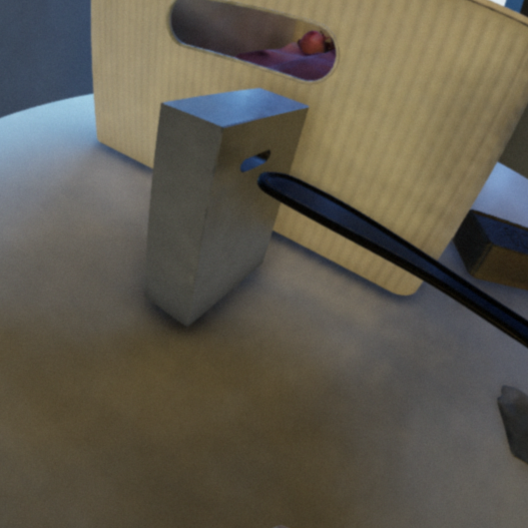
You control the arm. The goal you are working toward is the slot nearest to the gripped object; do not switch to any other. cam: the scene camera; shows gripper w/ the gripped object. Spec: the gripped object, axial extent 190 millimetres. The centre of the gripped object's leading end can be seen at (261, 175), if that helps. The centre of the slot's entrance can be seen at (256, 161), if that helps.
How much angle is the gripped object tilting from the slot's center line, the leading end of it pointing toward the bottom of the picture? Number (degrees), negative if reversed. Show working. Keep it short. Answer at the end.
Leading end at (261, 175)
50 mm back along its center line: (384, 246)
If it were straight, that would be at (389, 238)
The difference has a component of 8.6 px toward the bottom of the picture
At about 3.08 px/mm, that's 8.6 / 3.08 = 2.8 mm
Its tail end leans asin(2.8 / 50) = 3° that way, so its leading end points toward the top of the picture
Final answer: -3
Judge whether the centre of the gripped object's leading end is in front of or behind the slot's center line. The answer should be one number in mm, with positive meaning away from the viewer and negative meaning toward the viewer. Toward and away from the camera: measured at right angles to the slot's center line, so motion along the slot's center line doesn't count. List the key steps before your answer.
Leading end at (261, 175), slot at (256, 161)
Gap along the axis ≈ 7.1 mm
Pushed straight in, it lands at (245, 167)
Its miss has a component of 6.5 px toward the viewer
Scale that way ≈ 1.13 px/mm
Offset = 6.5 / 1.13 = 5.8 mm
Final answer: -5.8
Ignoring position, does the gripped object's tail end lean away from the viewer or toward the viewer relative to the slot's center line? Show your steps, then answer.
If it were straight, the gripped object would be seen about 67° from end-on
It's seen about 65° from end-on
Its tail end leans 67 - 65 = 2° toward the viewer, so its leading end points away from the viewer
Final answer: Toward
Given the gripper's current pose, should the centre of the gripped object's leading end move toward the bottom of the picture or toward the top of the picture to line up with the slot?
Up
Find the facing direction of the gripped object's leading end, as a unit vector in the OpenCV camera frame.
[-0.79, -0.50, 0.36]
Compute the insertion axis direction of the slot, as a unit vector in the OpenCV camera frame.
[-0.83, -0.46, 0.33]
